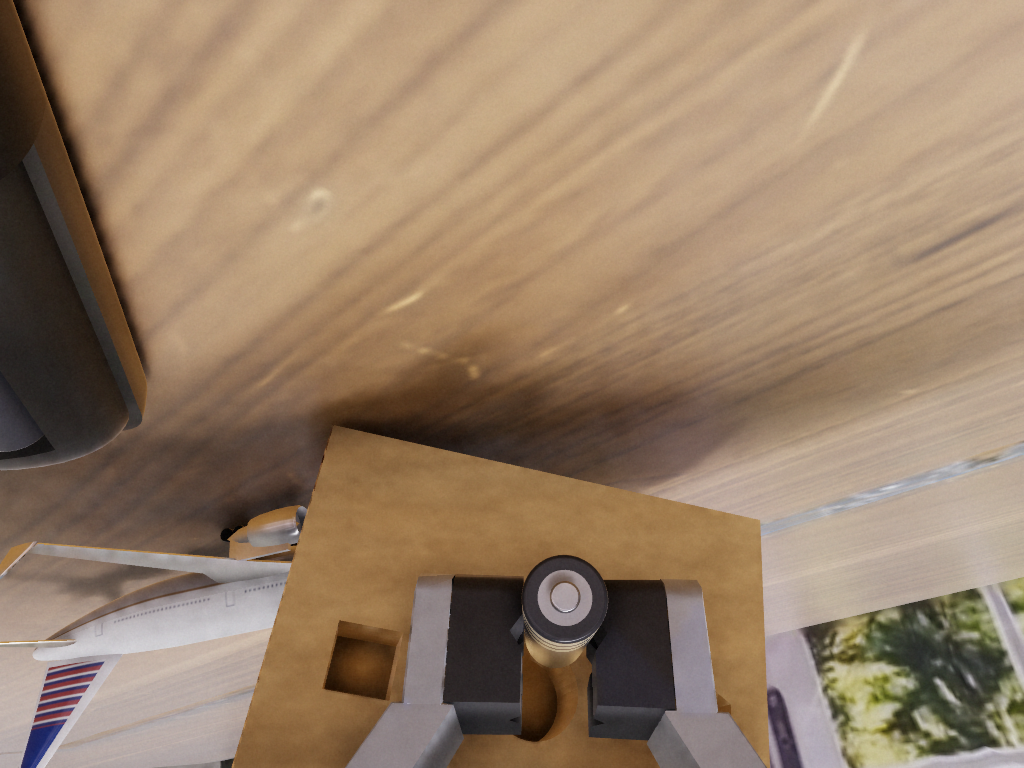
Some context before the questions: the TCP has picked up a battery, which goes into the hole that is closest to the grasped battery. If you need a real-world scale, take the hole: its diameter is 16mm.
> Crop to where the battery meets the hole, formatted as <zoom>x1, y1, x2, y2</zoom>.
<zoom>430, 508, 690, 768</zoom>
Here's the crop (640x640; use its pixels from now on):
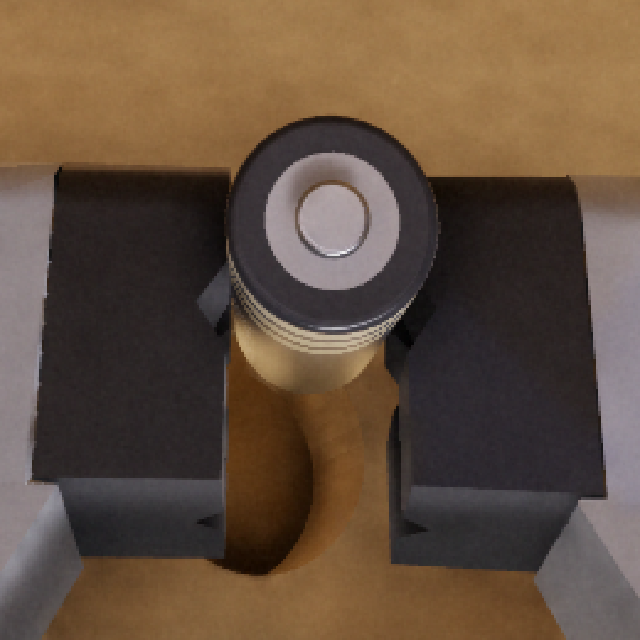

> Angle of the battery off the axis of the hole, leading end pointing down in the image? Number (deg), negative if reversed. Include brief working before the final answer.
Leading end at x=307, y=316
30 mm back along its center line: x=322, y=258
If it were straight, that would be at x=454, y=208
The difference has a component of 52.7 px down in the image
At about 18.51 px/mm, that's 52.7 / 18.51 = 2.8 mm
Its rear end leans asin(2.8 / 30) = 5° that way, so its leading end points up in the image
=> -5

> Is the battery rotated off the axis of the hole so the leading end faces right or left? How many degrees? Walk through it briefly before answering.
Leading end at x=307, y=316
30 mm back along its center line: x=322, y=258
If it were straight, that would be at x=454, y=208
The difference has a component of 129.4 px left
At about 17.47 px/mm, that's 129.4 / 17.47 = 7.4 mm
Its rear end leans asin(7.4 / 30) = 14° that way, so its leading end points right
=> 14° right

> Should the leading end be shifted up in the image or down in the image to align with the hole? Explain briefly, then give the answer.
Leading end at x=307, y=316, hole at x=257, y=451
Gap along the axis ≈ 10.0 mm
Pushed straight in, it lands at x=270, y=343
Its miss has a component of 108.9 px up in the image
Scale that way ≈ 14.57 px/mm
Offset = 108.9 / 14.57 = 7.5 mm
=> Down

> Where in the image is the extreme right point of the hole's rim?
x=364, y=454

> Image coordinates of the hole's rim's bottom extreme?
x=258, y=575

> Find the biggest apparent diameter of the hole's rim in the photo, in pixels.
242

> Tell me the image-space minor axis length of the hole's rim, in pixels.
216

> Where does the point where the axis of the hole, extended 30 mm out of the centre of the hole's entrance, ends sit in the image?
x=385, y=380

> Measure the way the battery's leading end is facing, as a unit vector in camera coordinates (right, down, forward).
[0.03, 0.41, 0.91]

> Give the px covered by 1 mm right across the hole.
13.6

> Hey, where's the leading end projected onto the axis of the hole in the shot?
x=294, y=430
